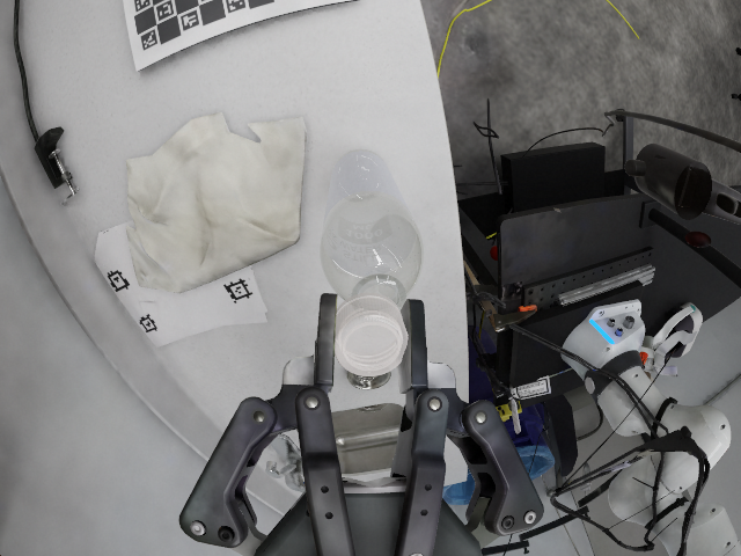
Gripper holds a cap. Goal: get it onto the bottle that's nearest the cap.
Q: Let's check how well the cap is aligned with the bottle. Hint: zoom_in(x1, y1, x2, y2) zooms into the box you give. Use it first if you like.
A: zoom_in(270, 180, 470, 380)
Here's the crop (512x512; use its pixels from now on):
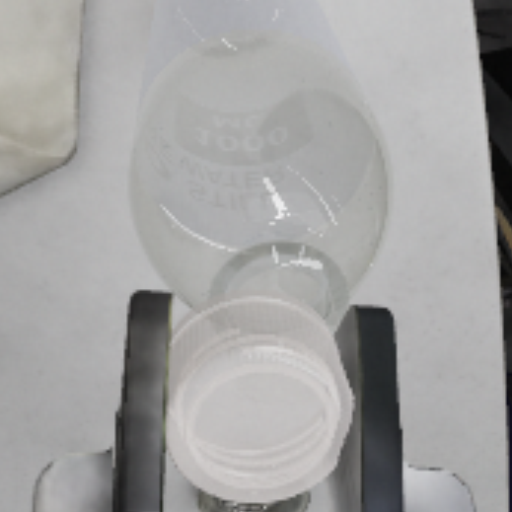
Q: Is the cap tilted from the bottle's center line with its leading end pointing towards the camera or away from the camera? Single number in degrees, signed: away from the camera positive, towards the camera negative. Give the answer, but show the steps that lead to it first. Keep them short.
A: Leading end at [250, 369]
10 mm back along its center line: [255, 400]
If it were straight, that would be at [253, 409]
The difference has a component of 7.9 px towards the camera
At about 4.44 px/mm, that's 7.9 / 4.44 = 1.8 mm
Its rear end leans asin(1.8 / 10) = 10° that way, so its leading end points away from the camera
So: 10
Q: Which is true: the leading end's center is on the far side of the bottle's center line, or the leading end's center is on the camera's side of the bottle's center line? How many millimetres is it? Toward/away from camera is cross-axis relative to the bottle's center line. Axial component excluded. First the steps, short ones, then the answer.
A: Leading end at [250, 369], bottle at [279, 308]
Gap along the axis ≈ 34.2 mm
Pushed straight on, it lands at [240, 262]
Its miss has a component of 50.5 px towards the camera
Scale that way ≈ 3.87 px/mm
Offset = 50.5 / 3.87 = 13.0 mm
So: 13.0 mm to the camera's side
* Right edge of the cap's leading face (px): [337, 356]
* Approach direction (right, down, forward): [-0.07, -0.54, 0.84]
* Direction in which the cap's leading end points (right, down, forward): [-0.09, -0.37, 0.92]
